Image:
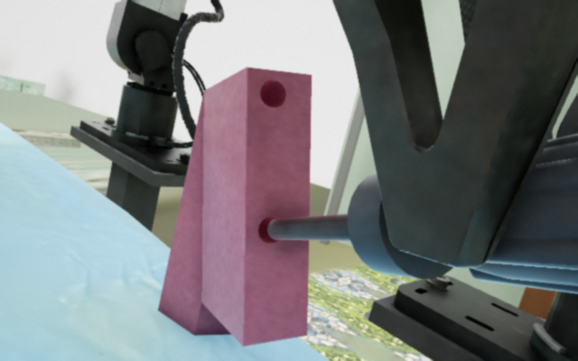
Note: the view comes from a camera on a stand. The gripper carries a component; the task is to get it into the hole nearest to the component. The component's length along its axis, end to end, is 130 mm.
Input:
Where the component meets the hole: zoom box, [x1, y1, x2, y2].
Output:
[230, 170, 330, 270]
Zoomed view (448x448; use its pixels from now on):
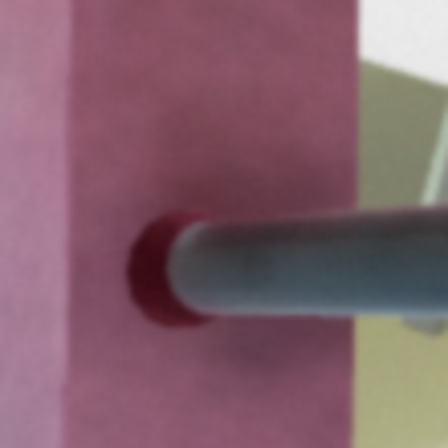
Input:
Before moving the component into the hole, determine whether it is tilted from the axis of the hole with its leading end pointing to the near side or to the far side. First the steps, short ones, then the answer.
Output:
Leading end at (200, 267)
30 mm back along its center line: (418, 260)
If it were straight, that would be at (420, 337)
The difference has a component of 22.0 px to the near side
At about 15.42 px/mm, that's 22.0 / 15.42 = 1.4 mm
Its back end leans asin(1.4 / 30) = 3° that way, so its leading end points to the far side
Answer: Far side
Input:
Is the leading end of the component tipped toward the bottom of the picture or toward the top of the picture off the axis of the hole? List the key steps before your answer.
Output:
Leading end at (200, 267)
30 mm back along its center line: (418, 260)
If it were straight, that would be at (420, 337)
The difference has a component of 72.6 px toward the top of the picture
At about 17.91 px/mm, that's 72.6 / 17.91 = 4.1 mm
Its back end leans asin(4.1 / 30) = 8° that way, so its leading end points toward the bottom of the picture
Answer: Down
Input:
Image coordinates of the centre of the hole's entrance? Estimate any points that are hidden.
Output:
(185, 269)
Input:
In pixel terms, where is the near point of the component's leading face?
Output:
(159, 254)
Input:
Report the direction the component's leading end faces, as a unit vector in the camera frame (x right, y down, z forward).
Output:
[-0.43, 0.11, 0.89]
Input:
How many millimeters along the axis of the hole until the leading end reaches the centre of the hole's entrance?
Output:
2.1 mm
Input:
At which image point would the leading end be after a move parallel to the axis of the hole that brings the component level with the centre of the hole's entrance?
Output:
(188, 263)
